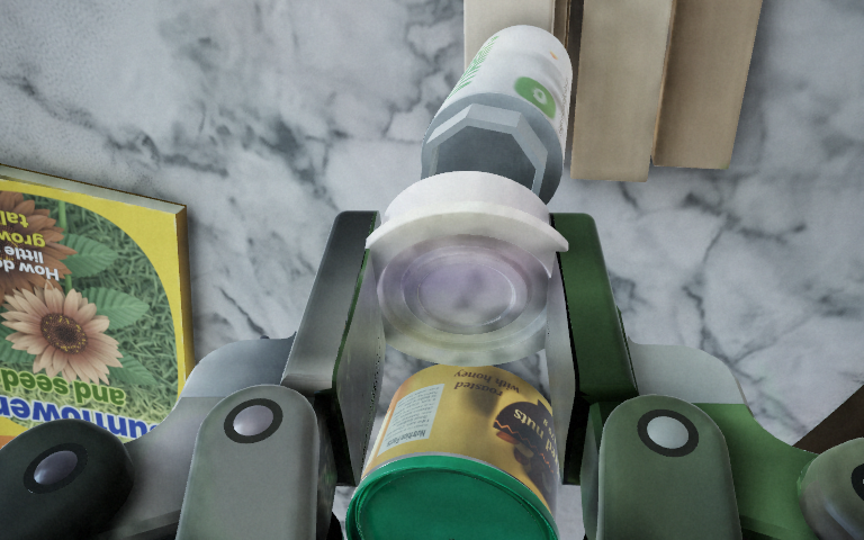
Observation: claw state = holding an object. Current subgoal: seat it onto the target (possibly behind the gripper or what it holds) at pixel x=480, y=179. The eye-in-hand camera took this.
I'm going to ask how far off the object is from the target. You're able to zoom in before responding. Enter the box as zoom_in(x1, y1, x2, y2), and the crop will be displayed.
zoom_in(280, 50, 590, 360)
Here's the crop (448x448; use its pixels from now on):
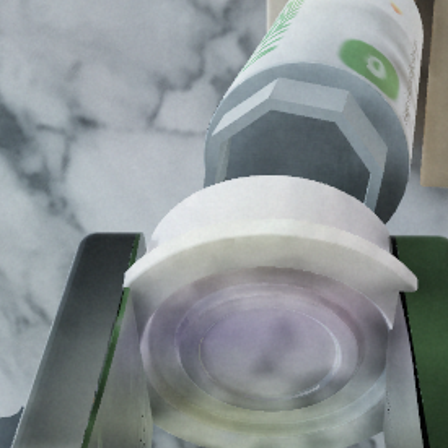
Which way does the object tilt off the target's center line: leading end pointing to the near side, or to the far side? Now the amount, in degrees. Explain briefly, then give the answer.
Leading end at x=271, y=273
10 mm back along its center line: x=269, y=338
If it were straight, that would be at x=256, y=315
The difference has a component of 19.3 px to the far side
At about 8.18 px/mm, that's 19.3 / 8.18 = 2.4 mm
Its back end leans asin(2.4 / 10) = 14° that way, so its leading end points to the near side
Answer: 14 degrees to the near side
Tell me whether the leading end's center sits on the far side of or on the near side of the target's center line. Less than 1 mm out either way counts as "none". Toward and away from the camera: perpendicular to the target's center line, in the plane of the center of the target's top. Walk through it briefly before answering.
Leading end at x=271, y=273, target at x=289, y=187
Gap along the axis ≈ 18.4 mm
Pushed straight on, it lands at x=293, y=210
Its miss has a component of 19.9 px to the far side
Scale that way ≈ 7.25 px/mm
Offset = 19.9 / 7.25 = 2.7 mm
Answer: far side
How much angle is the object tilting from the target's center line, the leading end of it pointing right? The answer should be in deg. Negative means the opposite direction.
-12
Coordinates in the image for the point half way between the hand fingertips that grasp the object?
x=270, y=301
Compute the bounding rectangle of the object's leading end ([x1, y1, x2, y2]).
[144, 171, 399, 357]
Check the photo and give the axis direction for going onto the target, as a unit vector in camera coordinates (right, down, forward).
[0.20, -0.48, 0.85]
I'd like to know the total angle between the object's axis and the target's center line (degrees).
19
